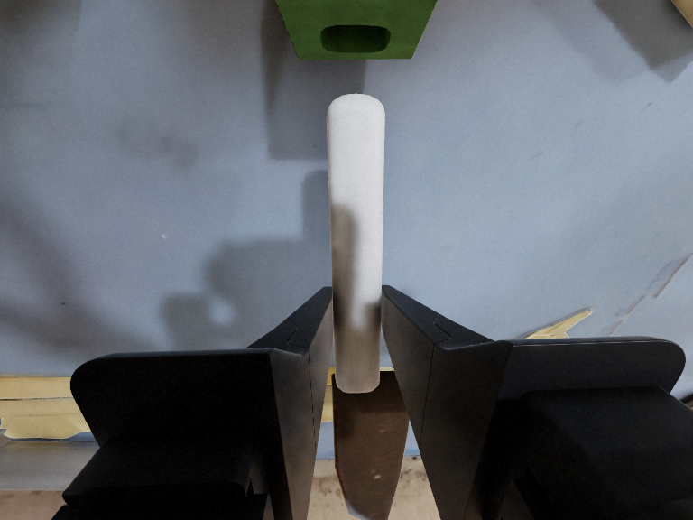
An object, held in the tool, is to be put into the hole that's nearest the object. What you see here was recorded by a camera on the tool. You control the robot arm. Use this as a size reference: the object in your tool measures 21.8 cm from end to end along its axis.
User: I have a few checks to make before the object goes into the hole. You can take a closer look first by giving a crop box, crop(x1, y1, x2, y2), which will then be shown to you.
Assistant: crop(210, 0, 530, 320)
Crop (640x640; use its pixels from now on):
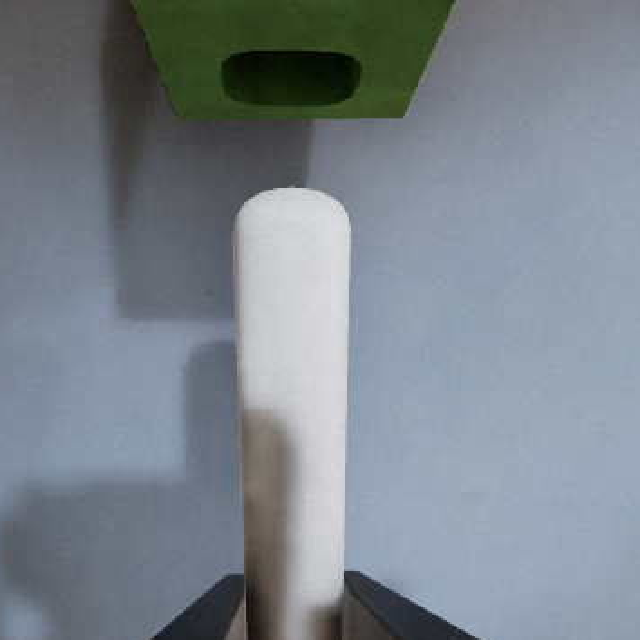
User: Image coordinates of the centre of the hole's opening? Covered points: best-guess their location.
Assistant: [290, 80]
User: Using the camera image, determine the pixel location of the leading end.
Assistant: [290, 190]
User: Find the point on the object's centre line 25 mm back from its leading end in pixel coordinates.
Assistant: [291, 347]
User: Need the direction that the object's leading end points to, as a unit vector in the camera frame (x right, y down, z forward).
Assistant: [-0.01, -0.97, -0.26]
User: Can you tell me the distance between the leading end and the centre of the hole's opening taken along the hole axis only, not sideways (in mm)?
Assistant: 11.8 mm
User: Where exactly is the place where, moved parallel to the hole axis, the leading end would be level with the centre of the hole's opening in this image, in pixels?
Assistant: [291, 109]
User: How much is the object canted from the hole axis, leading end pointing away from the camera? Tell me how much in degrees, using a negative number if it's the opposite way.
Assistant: -1
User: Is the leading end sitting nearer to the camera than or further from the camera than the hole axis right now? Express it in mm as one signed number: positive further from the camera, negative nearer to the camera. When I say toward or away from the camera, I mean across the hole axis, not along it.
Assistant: 8.0
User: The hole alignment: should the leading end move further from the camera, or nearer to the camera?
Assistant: nearer
